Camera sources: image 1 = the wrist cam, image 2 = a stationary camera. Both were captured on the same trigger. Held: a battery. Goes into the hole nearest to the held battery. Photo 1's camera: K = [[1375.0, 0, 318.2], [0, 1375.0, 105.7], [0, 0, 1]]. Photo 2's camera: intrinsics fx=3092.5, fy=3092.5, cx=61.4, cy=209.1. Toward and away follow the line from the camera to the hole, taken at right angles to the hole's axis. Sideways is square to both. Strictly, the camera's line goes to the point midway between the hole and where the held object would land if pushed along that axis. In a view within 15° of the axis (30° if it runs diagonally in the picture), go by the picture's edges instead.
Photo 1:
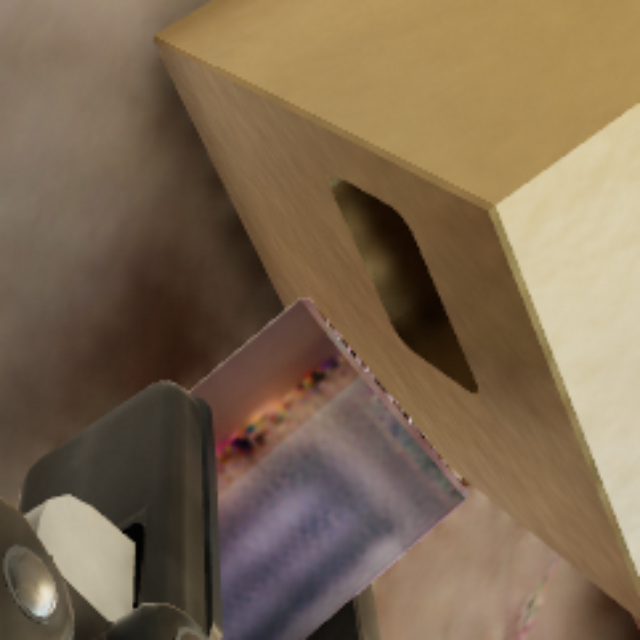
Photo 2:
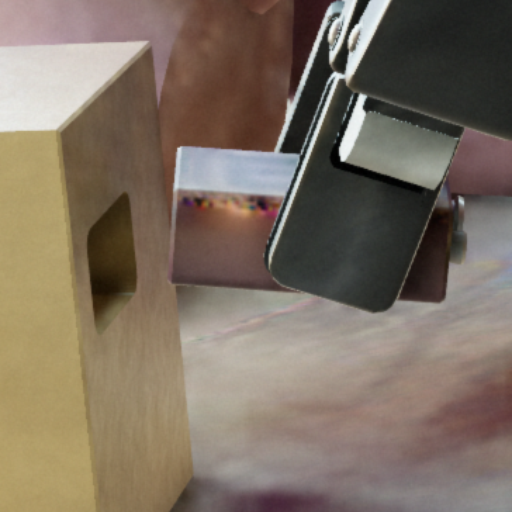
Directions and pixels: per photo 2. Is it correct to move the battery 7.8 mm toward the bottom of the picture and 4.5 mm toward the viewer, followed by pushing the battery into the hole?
No. Tilt the battery's back end 5° toward the top of the picture and 14° toward the viewer, pivoting on its leading end. Twist it 3° clockwise, as seen from its back end. Then make that move, and guide it straight in.
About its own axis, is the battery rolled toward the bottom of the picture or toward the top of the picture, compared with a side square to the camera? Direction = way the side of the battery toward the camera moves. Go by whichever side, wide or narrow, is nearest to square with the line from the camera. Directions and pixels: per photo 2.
Down
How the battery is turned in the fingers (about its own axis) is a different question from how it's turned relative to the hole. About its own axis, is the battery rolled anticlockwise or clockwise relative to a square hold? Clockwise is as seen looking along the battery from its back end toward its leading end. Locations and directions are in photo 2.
Clockwise
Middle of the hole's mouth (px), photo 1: (401,283)
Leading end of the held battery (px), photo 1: (387,393)
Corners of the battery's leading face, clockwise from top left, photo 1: (298,285), (417,427), (478,504), (351,353)
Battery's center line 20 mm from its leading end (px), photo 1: (248,512)
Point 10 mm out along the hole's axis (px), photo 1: (332,333)
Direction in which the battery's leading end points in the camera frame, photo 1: [0.77, -0.64, 0.08]
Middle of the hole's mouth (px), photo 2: (112,262)
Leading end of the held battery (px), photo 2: (172,214)
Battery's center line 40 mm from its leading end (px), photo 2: (414,231)
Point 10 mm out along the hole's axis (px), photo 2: (171,261)
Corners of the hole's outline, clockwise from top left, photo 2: (128,186), (138,289), (96,340), (85,233)
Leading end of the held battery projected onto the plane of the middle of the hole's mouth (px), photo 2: (119,215)
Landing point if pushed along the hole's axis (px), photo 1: (450,346)
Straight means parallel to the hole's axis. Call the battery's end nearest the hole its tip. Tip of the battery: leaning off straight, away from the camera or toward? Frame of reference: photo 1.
Toward
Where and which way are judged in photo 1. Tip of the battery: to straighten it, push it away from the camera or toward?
Away
